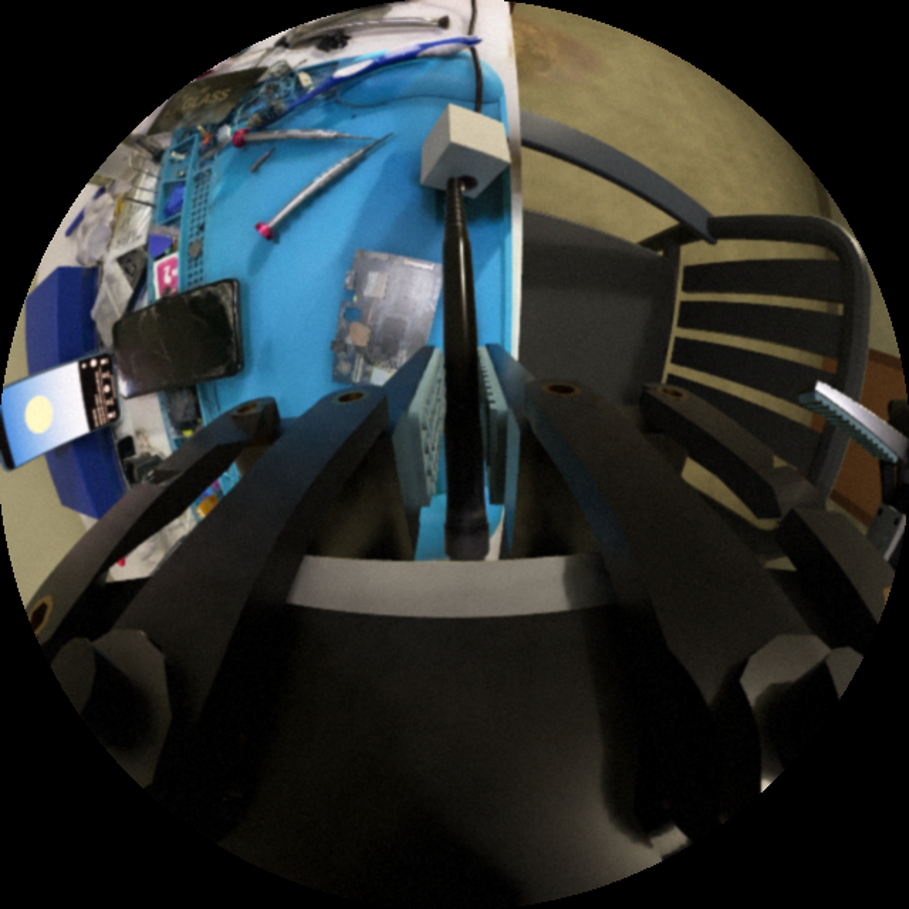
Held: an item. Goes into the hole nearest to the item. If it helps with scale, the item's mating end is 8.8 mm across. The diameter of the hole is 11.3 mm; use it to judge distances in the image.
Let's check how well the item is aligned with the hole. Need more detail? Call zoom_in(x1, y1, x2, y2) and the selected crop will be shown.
zoom_in(390, 90, 540, 240)
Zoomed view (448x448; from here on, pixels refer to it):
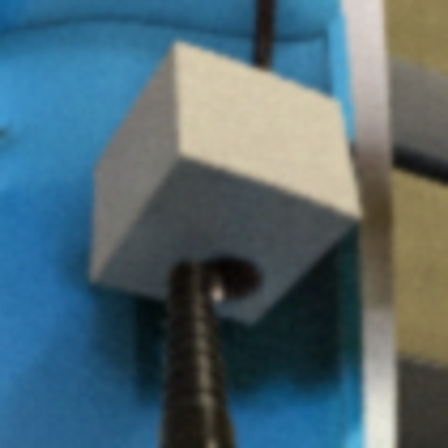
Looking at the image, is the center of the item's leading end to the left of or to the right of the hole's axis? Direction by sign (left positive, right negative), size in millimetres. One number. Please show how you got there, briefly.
Leading end at [188, 270], hole at [226, 279]
Gap along the axis ≈ 3.5 mm
Pushed straight in, it lands at [187, 256]
Its miss has a component of 37.3 px left
Scale that way ≈ 6.22 px/mm
Offset = 37.3 / 6.22 = 6.0 mm
Answer: 6.0
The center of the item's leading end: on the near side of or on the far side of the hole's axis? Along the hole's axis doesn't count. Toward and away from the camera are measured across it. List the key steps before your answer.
Leading end at [188, 270], hole at [226, 279]
Gap along the axis ≈ 3.5 mm
Pushed straight in, it lands at [187, 256]
Its miss has a component of 24.4 px to the near side
Scale that way ≈ 3.76 px/mm
Offset = 24.4 / 3.76 = 6.5 mm
Answer: near side
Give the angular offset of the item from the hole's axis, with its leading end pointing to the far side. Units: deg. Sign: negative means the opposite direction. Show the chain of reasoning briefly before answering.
If it were straight, the item would be seen about 46° from end-on
It's seen about 42° from end-on
Its tail end leans 46 - 42 = 4° to the near side, so its leading end points to the far side
Answer: 4
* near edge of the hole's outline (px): [225, 258]
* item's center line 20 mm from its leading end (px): [192, 351]
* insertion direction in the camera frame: [-0.02, -0.99, -0.10]
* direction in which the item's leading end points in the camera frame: [-0.03, -1.00, -0.03]
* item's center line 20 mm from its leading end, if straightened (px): [190, 357]
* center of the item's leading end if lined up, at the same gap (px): [226, 293]
